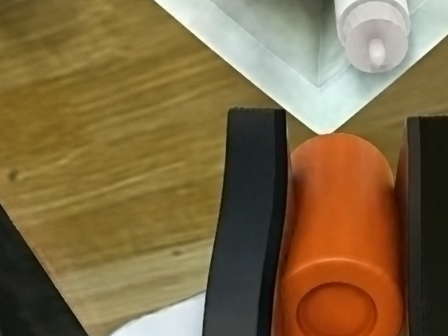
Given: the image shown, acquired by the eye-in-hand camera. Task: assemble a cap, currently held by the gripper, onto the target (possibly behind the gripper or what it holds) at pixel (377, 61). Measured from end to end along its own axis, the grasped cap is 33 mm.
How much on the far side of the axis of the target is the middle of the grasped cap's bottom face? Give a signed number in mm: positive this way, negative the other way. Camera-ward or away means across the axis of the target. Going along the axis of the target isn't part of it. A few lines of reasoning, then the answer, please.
Leading end at [336, 185], target at [377, 61]
Gap along the axis ≈ 46.5 mm
Pushed straight on, it lands at [339, 40]
Its miss has a component of 21.0 px towards the camera
Scale that way ≈ 4.99 px/mm
Offset = 21.0 / 4.99 = 4.2 mm
So: -4.2
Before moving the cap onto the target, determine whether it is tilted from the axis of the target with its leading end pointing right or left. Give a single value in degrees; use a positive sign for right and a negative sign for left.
-1
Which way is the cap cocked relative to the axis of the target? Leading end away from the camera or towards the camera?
Away
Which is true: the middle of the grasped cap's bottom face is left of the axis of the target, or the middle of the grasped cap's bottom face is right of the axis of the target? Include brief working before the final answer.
Leading end at [336, 185], target at [377, 61]
Gap along the axis ≈ 46.5 mm
Pushed straight on, it lands at [339, 40]
Its miss has a component of 37.6 px left
Scale that way ≈ 5.46 px/mm
Offset = 37.6 / 5.46 = 6.9 mm
So: Left
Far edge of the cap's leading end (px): [338, 235]
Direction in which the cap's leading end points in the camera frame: [0.02, -0.45, 0.89]
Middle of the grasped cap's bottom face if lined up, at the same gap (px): [385, 208]
